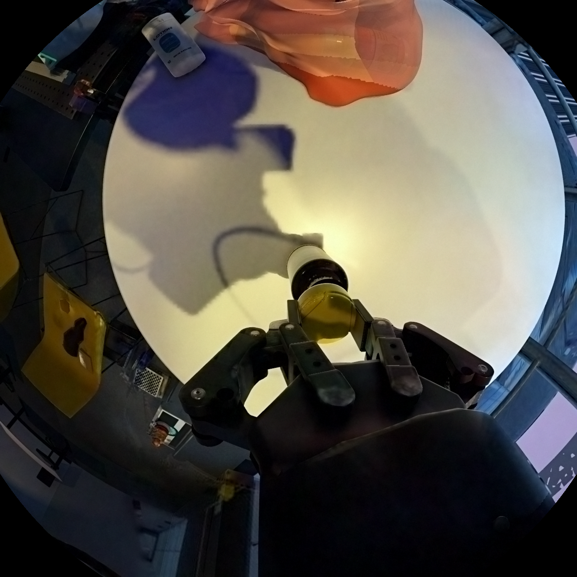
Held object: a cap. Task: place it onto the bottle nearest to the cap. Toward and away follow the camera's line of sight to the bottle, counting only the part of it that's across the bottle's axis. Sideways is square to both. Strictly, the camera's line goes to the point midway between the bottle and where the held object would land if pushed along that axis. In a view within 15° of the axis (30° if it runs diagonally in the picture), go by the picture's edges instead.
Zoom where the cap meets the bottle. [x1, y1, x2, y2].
[260, 250, 370, 360]
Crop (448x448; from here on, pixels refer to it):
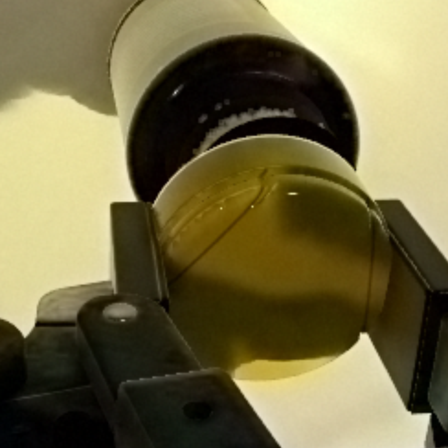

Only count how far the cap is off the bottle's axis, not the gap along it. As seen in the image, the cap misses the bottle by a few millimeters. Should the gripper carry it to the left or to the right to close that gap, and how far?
To the right, 5 mm

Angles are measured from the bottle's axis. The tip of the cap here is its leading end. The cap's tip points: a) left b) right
b

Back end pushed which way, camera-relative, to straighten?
Toward the camera.

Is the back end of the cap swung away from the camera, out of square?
Yes

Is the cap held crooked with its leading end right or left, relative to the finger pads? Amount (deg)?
0.9° left
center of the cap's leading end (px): [260, 237]
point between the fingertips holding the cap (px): [253, 251]
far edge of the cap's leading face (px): [299, 316]
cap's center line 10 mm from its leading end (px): [270, 271]
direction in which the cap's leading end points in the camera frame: [-0.05, -0.49, 0.87]
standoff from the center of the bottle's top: 11 mm
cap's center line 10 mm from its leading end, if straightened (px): [271, 262]
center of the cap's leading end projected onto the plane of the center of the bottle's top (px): [249, 212]
